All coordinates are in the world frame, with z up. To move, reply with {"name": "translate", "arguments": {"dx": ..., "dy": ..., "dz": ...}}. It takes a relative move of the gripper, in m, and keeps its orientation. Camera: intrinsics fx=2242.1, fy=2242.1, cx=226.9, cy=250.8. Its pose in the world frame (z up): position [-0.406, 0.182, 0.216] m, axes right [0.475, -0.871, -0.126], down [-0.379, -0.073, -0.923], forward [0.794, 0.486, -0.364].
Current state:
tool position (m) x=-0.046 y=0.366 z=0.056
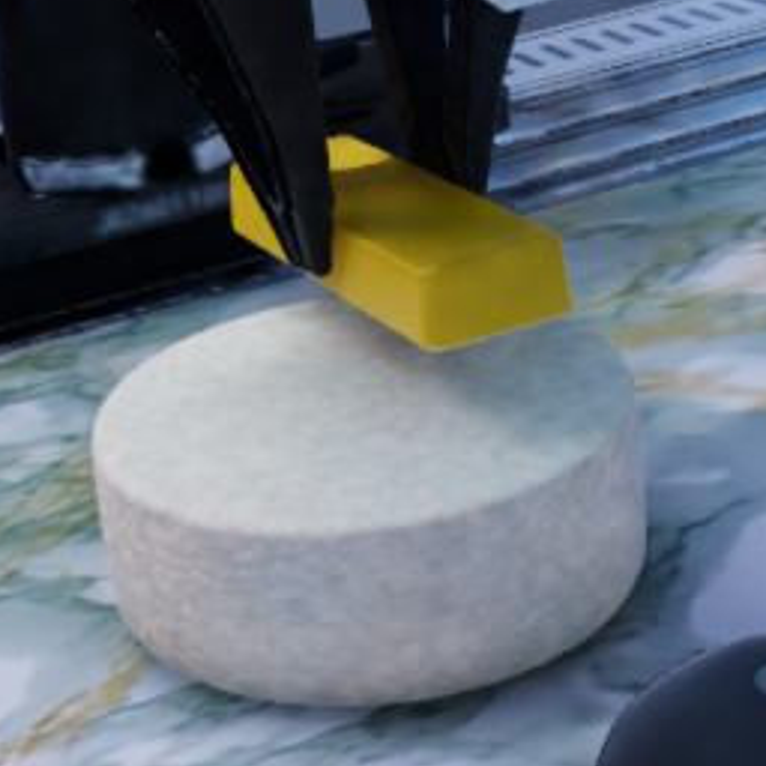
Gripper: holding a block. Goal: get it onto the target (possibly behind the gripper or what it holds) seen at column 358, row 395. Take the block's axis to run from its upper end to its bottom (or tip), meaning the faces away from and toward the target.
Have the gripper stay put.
{"name": "translate", "arguments": {"dx": 0.000, "dy": 0.000, "dz": 0.000}}
